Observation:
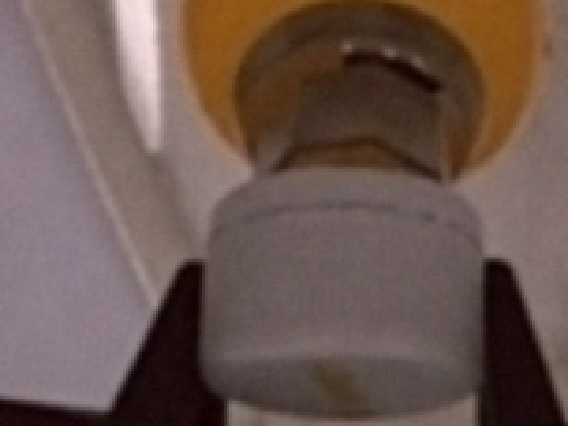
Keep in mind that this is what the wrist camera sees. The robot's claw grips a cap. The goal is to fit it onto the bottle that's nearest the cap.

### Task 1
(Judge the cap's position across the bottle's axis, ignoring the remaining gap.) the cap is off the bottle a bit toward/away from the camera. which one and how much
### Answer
toward, 5.7 mm

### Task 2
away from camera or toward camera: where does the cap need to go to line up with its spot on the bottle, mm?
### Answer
away from camera, 5.7 mm

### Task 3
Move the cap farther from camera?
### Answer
Yes

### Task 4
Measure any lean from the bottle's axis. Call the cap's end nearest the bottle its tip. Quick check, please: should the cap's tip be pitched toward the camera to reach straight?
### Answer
No

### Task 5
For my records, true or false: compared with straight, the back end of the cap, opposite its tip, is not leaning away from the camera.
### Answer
False

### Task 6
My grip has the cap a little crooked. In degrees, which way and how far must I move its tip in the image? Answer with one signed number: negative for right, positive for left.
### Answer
-2.4°

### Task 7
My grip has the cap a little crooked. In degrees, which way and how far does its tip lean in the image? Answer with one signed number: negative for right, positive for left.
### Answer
2.4°
